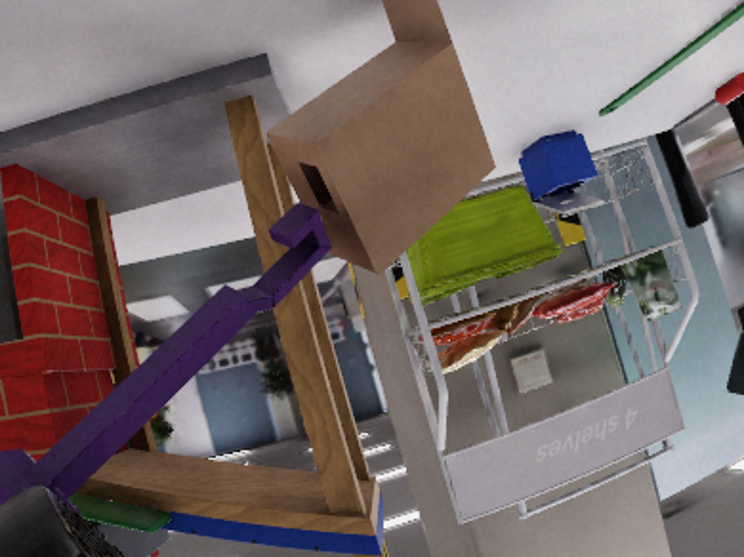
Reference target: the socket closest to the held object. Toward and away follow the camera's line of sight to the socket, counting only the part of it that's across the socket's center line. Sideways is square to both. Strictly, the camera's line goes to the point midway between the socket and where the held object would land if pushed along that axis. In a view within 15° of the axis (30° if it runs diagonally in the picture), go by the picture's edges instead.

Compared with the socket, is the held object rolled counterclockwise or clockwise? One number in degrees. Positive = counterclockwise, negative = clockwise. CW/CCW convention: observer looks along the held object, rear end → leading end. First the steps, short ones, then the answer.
Across its leading end, its midline runs from (304, 220) to (326, 228)
Matched to the socket, that would run from (305, 222) to (325, 226)
So it's rolled about 11° clockwise
=> -11
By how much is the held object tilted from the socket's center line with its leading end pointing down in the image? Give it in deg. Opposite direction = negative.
-5
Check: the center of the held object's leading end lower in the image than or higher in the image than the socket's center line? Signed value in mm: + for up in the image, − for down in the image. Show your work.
Leading end at (315, 224), socket at (318, 188)
Gap along the axis ≈ 6.9 mm
Pushed straight in, it lands at (333, 210)
Its miss has a component of 26.6 px down in the image
Scale that way ≈ 3.61 px/mm
Offset = 26.6 / 3.61 = 7.4 mm
=> -7.4
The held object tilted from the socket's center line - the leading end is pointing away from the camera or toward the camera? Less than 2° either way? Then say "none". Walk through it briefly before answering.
If it were straight, the held object would be seen about 69° from end-on
It's seen about 63° from end-on
Its rear end leans 69 - 63 = 6° toward the camera, so its leading end points away from the camera
=> Away
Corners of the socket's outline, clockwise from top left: (297, 161), (316, 166), (339, 214), (320, 207)
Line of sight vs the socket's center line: 67°
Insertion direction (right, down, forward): [0.70, -0.52, 0.49]
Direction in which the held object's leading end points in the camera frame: [0.60, -0.55, 0.59]
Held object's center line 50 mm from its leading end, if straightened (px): (171, 338)
